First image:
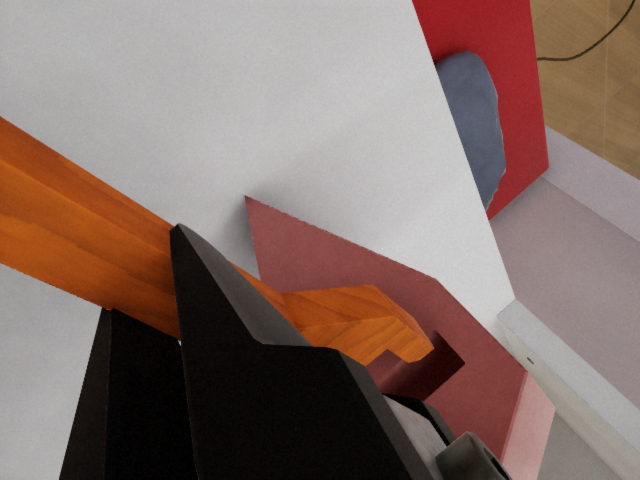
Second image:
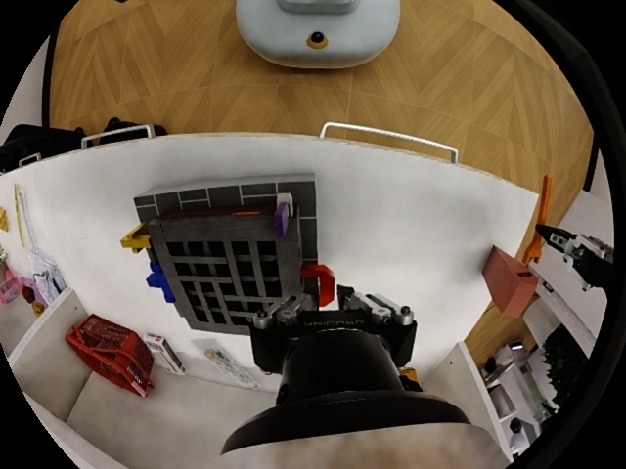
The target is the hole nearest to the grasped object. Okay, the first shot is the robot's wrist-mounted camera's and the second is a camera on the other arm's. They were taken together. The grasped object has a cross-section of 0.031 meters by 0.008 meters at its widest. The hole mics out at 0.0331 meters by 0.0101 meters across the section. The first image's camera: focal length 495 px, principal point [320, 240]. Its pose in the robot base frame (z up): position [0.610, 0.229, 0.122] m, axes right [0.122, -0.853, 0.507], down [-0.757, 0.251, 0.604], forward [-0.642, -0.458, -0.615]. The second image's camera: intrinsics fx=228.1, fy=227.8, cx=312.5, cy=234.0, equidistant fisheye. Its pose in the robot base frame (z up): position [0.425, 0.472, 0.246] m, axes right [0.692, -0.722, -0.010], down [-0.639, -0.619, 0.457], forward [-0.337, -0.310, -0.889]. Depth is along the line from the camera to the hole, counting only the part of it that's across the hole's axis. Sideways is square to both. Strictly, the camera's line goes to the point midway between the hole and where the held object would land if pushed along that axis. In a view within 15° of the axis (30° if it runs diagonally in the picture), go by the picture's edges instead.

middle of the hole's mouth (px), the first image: [394, 396]
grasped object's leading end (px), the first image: [361, 382]
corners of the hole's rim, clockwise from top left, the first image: [328, 426], [435, 329], [466, 363], [352, 465]
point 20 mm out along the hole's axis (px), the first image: [356, 379]
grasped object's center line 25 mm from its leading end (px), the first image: [280, 339]
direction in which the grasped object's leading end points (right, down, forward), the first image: [0.57, 0.47, 0.68]
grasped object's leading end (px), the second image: [530, 263]
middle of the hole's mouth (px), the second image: [524, 274]
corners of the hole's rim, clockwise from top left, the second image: [516, 272], [528, 271], [533, 275], [520, 277]
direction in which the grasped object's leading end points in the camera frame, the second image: [-0.01, 0.95, 0.32]
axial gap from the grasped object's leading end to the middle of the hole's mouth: 18 mm
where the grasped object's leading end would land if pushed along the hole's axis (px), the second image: [524, 274]
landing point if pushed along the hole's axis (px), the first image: [394, 396]

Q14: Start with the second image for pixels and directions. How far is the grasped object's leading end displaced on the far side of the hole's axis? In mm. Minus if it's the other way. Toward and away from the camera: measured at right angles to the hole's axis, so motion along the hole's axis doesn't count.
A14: 0

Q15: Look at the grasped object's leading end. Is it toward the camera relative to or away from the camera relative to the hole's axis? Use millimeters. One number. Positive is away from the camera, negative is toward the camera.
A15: 0

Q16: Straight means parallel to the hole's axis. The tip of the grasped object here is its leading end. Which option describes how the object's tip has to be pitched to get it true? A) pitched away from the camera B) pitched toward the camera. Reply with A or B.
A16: A

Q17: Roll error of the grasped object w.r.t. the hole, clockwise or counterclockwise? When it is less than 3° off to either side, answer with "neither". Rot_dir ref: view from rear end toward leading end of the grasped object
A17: clockwise

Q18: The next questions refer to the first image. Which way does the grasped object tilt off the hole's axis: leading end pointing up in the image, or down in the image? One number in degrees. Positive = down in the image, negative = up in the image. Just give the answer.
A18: 3

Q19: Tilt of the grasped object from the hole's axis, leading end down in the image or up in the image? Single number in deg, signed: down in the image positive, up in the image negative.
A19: 3
